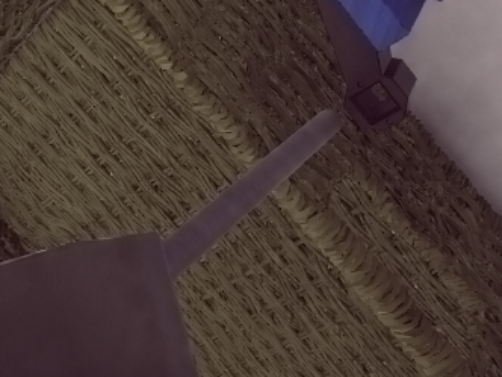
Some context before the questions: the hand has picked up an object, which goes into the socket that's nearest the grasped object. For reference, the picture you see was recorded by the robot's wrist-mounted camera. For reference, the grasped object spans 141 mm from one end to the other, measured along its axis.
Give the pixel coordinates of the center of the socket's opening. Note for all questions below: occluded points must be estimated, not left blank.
[375, 103]
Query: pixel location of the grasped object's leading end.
[334, 116]
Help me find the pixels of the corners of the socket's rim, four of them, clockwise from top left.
[352, 98], [379, 82], [399, 108], [371, 123]
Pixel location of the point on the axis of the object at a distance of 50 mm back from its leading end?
[244, 194]
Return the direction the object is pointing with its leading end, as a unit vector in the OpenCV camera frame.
[0.55, -0.31, 0.78]
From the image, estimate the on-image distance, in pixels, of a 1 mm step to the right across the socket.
4.4
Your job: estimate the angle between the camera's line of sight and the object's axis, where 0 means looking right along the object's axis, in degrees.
26°
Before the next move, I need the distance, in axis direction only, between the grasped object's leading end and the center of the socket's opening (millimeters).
3 mm
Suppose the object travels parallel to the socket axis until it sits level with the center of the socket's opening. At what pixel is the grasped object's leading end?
[338, 111]
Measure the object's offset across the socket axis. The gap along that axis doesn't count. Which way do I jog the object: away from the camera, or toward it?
toward
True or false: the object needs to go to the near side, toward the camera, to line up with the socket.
True
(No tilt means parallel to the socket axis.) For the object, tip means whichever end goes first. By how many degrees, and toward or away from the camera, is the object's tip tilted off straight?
5 degrees, away from the camera.
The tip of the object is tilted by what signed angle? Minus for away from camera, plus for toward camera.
-5°
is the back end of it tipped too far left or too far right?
left
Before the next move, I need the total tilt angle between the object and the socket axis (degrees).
10°
